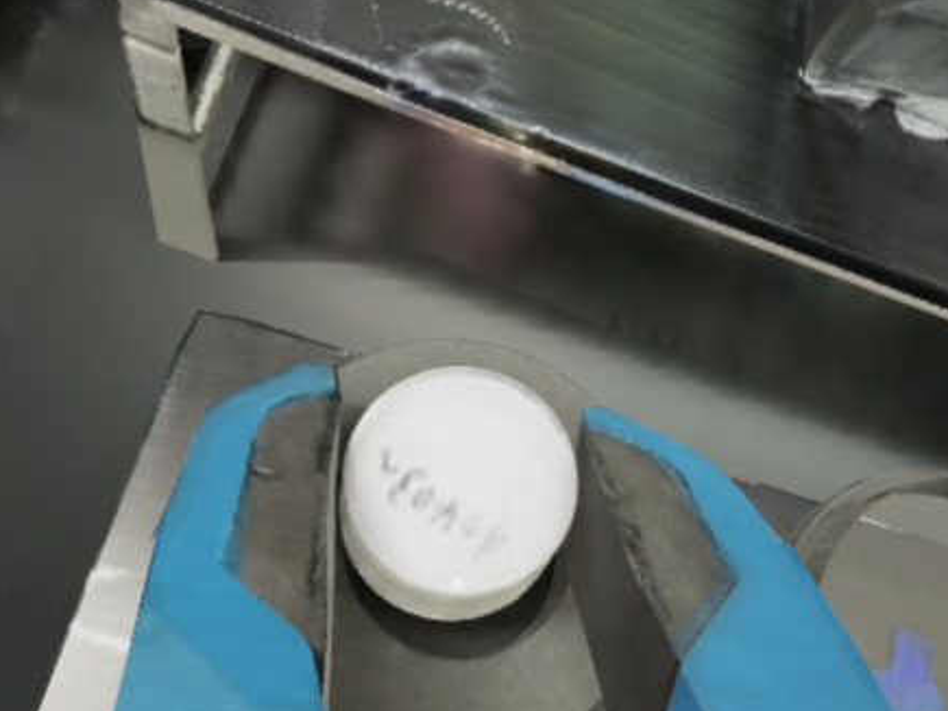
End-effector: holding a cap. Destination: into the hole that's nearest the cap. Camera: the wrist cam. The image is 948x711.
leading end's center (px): (450, 508)
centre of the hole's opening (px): (461, 537)
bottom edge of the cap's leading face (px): (450, 620)
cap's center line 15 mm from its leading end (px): (457, 490)
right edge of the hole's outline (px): (576, 542)
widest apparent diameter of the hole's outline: 239 px
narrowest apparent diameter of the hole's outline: 231 px
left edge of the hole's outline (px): (341, 533)
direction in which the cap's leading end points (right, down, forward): [-0.10, 0.28, 0.96]
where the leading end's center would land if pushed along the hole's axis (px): (442, 517)
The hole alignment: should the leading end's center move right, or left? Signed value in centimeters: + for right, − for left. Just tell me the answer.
0.38
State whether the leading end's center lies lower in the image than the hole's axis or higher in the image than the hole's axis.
higher
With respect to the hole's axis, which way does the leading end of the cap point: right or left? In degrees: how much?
7° right
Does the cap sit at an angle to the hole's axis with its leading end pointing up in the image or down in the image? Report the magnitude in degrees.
1° down
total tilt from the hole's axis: 7°
